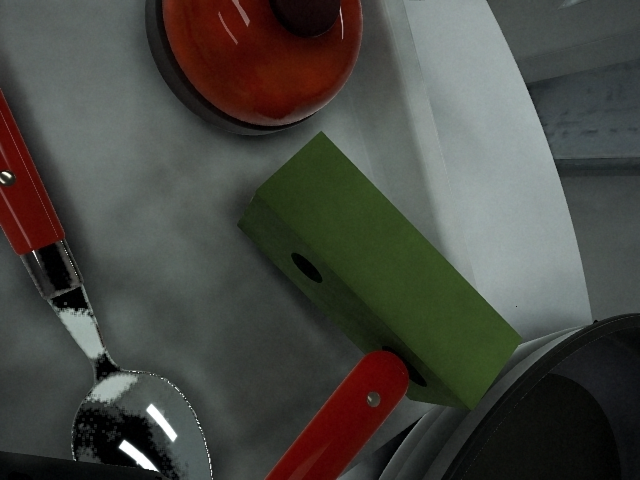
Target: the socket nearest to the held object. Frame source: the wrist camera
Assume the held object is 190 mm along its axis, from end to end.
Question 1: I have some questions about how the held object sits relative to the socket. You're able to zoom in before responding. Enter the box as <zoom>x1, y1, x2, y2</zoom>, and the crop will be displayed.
<zoom>270, 270, 480, 480</zoom>
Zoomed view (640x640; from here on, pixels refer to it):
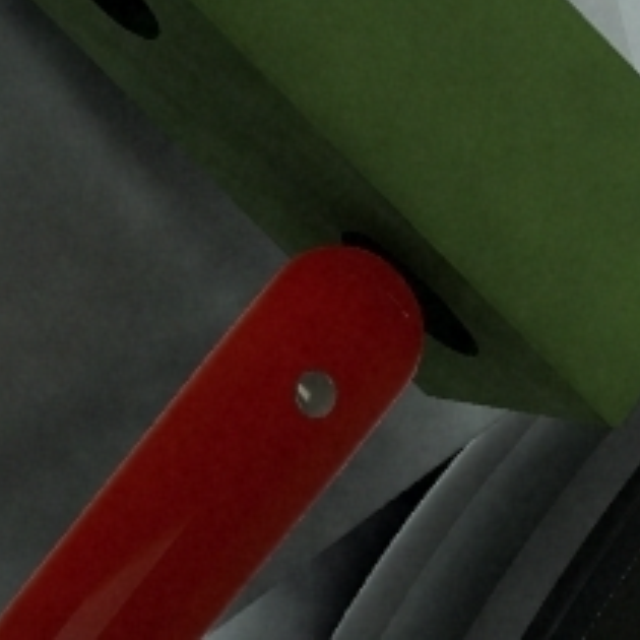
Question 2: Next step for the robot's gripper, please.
Move the held object 3.0 mm right and 3.9 mm away from the camera. Then slide it straight in.
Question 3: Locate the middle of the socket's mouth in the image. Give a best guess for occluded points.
[408, 293]
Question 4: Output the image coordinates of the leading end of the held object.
[390, 269]
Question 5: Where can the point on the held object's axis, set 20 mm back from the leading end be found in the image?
[271, 415]
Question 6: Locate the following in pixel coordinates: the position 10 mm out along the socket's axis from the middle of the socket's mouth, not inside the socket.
[352, 365]
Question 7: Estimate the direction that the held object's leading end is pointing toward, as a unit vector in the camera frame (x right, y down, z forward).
[0.66, -0.66, 0.36]
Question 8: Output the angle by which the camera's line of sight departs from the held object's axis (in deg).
72
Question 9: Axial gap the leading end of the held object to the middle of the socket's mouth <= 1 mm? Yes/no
Yes
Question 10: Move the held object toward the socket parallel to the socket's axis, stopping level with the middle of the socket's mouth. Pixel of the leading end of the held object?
[392, 266]
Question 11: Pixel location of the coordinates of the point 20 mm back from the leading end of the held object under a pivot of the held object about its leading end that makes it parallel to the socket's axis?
[272, 417]
